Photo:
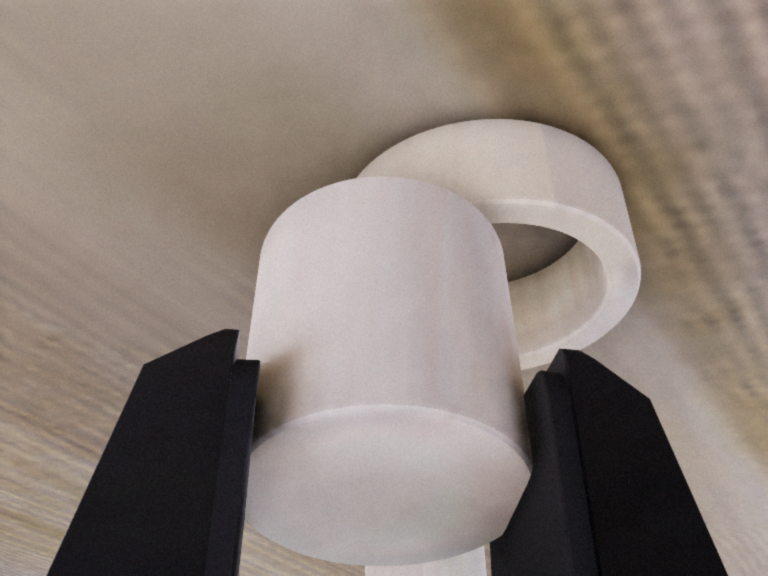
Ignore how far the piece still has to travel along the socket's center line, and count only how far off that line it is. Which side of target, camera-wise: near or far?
Near.
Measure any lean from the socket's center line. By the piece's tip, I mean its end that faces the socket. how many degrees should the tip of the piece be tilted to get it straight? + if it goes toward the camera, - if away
+8.0°
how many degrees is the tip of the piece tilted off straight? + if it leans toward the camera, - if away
-8.0°
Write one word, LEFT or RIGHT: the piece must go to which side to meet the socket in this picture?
RIGHT
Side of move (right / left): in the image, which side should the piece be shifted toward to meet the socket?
Right
